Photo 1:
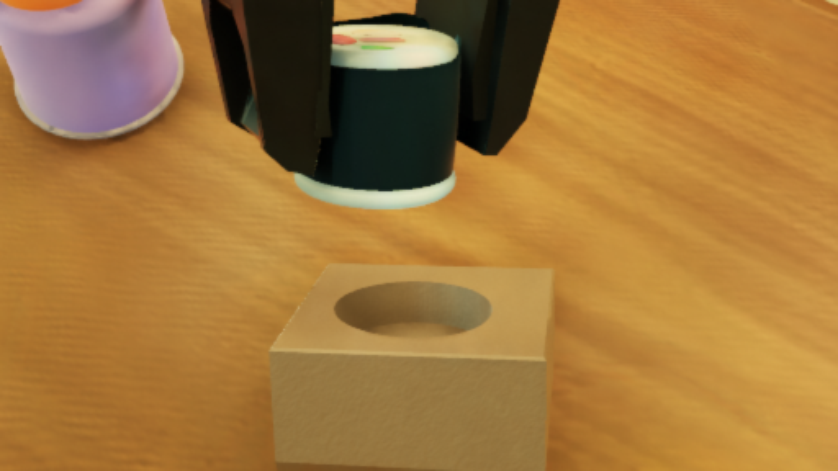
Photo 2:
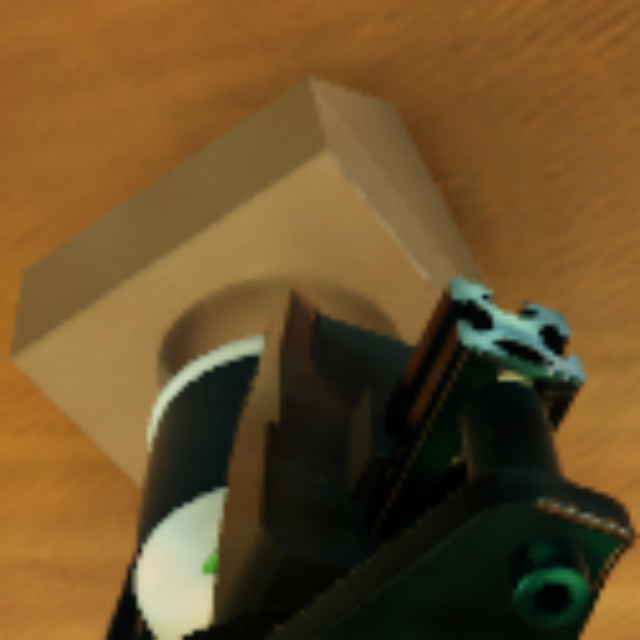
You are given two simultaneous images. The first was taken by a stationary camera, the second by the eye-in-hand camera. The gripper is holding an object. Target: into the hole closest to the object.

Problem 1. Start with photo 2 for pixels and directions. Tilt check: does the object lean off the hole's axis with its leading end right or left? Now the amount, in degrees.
right, 3 degrees
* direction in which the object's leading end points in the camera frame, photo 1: [-0.01, 0.94, 0.34]
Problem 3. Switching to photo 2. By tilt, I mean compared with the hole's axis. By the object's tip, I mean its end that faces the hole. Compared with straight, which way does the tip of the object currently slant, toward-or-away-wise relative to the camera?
Away from the camera
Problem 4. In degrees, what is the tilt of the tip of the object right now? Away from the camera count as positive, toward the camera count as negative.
+2°
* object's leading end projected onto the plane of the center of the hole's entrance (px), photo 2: [272, 306]
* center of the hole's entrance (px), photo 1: [413, 308]
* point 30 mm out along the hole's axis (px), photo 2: [303, 511]
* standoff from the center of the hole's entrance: 30 mm
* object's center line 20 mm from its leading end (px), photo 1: [375, 87]
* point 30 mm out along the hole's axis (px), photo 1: [410, 172]
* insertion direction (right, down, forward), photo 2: [-0.10, -0.44, 0.89]
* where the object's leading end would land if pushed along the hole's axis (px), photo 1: [379, 324]
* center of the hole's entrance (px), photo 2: [282, 374]
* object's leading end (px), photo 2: [292, 438]
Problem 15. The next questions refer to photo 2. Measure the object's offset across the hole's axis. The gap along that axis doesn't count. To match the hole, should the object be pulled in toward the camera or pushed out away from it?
Pushed out
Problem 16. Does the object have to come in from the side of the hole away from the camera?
No
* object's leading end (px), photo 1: [375, 185]
